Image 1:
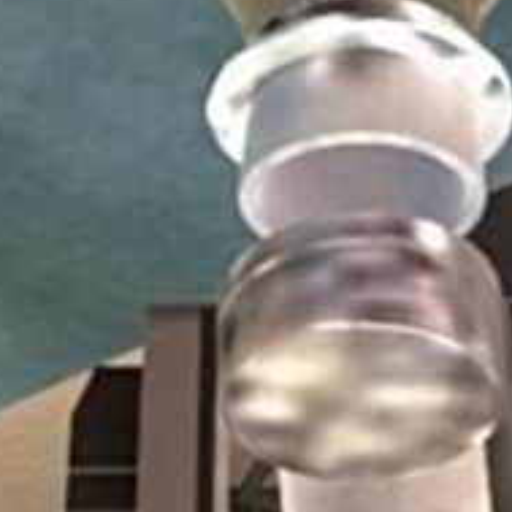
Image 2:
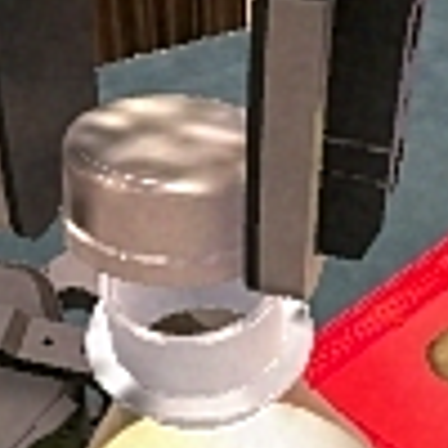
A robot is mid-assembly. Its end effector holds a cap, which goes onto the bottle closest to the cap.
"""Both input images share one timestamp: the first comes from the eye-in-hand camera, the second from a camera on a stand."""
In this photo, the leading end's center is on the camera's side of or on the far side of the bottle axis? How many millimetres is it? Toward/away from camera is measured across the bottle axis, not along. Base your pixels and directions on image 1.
3 mm to the far side
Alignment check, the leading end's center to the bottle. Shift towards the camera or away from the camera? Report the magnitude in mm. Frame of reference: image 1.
3 mm towards
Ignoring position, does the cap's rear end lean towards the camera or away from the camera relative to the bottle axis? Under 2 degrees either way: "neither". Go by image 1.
Towards
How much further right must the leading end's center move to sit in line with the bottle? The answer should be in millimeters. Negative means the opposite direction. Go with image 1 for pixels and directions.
0
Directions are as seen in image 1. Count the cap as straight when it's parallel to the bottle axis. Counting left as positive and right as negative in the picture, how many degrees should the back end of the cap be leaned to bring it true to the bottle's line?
2°
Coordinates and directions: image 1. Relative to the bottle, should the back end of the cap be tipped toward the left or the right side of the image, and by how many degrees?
Toward the left side, 2 degrees
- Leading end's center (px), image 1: [359, 308]
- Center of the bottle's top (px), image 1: [362, 205]
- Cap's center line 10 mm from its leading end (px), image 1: [363, 390]
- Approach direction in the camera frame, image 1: [0.00, -0.92, 0.40]
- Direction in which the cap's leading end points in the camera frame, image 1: [-0.03, -0.81, 0.59]
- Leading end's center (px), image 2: [174, 226]
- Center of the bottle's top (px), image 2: [190, 274]
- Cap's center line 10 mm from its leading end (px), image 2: [175, 153]
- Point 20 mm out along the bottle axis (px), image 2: [177, 151]
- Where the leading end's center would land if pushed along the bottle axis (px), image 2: [181, 286]
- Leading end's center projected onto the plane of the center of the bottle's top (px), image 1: [358, 218]
